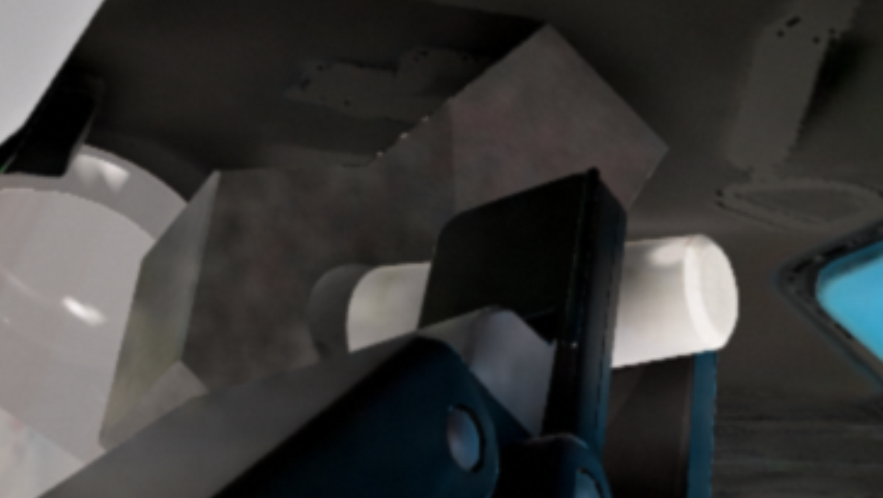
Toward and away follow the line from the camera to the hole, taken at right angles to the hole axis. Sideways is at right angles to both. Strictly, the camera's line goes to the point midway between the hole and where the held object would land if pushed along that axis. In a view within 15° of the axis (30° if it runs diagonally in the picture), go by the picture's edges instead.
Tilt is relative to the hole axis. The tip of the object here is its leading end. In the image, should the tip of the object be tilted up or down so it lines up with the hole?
down

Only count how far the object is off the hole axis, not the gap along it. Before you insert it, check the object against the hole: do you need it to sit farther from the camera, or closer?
Farther

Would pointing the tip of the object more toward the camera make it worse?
Yes

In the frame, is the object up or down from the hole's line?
It's down from the line in the frame.
